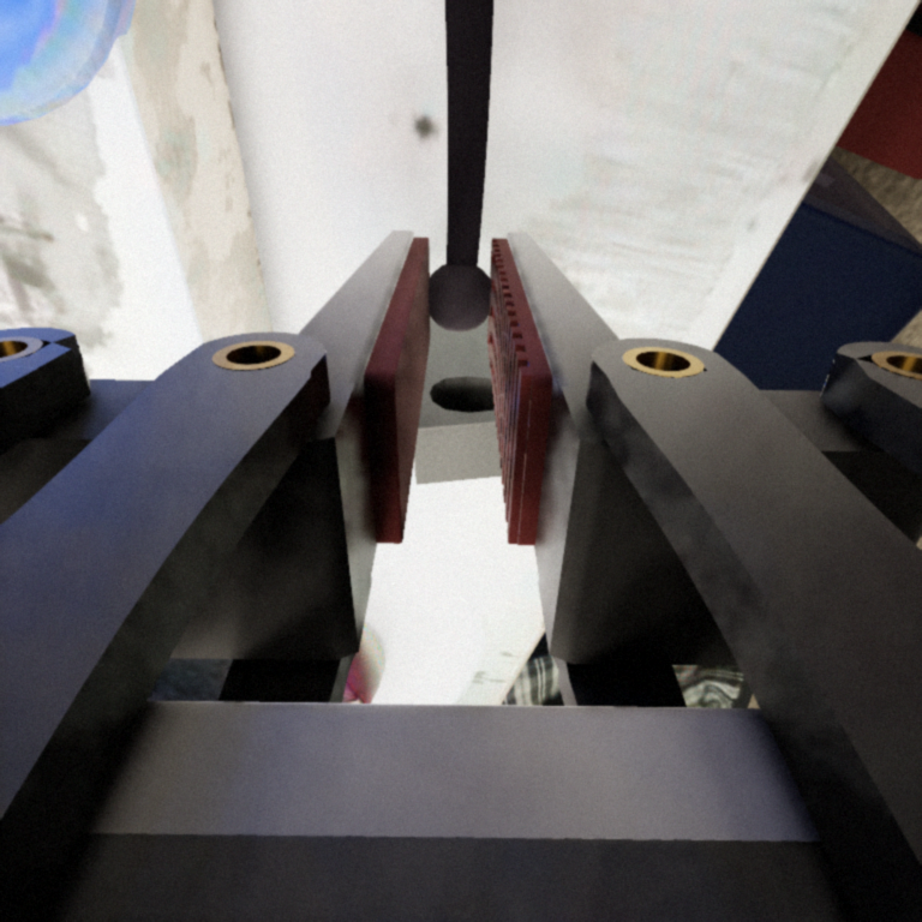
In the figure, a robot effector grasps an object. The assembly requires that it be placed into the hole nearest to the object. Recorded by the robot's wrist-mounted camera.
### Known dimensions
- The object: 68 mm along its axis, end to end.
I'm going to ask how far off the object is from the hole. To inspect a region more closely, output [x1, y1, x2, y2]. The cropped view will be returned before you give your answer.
[250, 0, 790, 540]
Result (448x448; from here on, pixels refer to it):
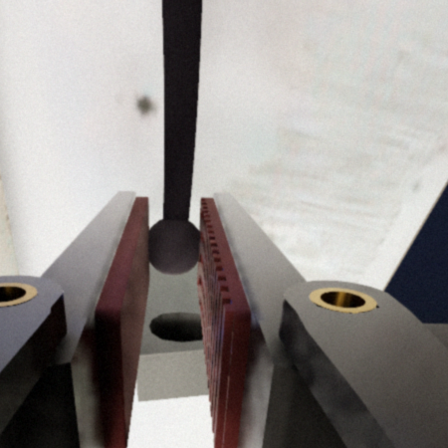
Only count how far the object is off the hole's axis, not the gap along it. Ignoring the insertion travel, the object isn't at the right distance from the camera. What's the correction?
Move it farther from the camera.
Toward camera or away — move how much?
6.2 mm away from the camera.
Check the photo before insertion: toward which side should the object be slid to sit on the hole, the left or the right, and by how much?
The right, 2.4 mm
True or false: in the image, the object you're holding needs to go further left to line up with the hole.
False
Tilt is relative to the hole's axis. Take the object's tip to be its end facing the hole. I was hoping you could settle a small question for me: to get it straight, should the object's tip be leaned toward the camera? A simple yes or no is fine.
No
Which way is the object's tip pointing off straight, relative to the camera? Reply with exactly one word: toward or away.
toward
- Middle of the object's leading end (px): [173, 273]
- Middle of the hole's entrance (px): [181, 326]
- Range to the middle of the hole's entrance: 14.3 cm
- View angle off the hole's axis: 55°
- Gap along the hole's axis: 20.7 mm
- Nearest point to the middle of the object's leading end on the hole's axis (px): [183, 262]
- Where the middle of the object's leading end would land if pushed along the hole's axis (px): [173, 339]
